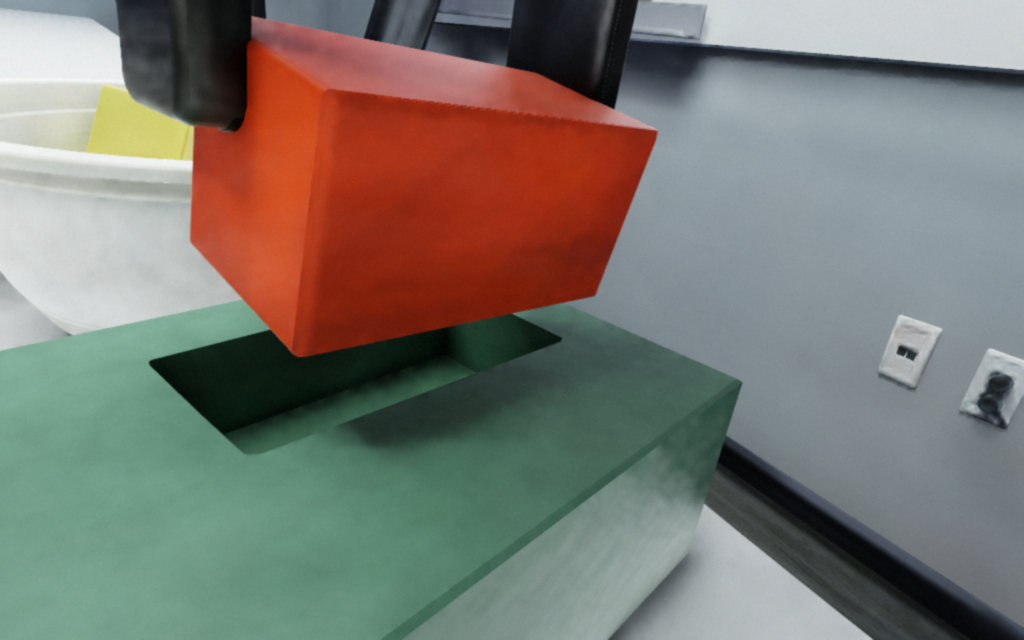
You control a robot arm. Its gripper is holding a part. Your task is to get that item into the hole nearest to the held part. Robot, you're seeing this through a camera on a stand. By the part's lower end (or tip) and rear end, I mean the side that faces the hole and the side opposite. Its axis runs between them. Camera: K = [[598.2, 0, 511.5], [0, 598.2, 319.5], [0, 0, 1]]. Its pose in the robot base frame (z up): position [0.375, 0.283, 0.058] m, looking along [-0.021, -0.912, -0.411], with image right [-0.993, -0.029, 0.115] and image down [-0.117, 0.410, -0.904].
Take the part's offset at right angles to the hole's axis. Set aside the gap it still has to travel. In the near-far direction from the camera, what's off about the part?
It's too near the camera.
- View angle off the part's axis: 63 degrees

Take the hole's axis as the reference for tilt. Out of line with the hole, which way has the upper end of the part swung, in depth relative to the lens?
Toward the lens

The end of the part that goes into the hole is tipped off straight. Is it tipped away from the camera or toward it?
away

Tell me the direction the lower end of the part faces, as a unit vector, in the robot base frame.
[0.19, -0.09, -0.98]
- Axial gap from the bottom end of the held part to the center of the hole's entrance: 16 mm

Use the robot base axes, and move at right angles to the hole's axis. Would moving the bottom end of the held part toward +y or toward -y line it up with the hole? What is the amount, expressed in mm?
-y, 3 mm
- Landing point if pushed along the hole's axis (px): (417, 362)

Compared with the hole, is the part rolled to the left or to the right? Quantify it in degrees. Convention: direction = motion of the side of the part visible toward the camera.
Left, 1 degree

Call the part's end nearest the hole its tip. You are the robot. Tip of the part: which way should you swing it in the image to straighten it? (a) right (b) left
a

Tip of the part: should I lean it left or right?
Right.

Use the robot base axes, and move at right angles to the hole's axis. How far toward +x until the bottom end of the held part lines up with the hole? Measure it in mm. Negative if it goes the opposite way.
7
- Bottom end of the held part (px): (422, 275)
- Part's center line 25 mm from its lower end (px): (463, 115)
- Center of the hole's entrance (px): (380, 349)
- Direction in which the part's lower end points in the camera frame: [-0.30, 0.83, 0.48]
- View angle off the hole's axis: 62 degrees
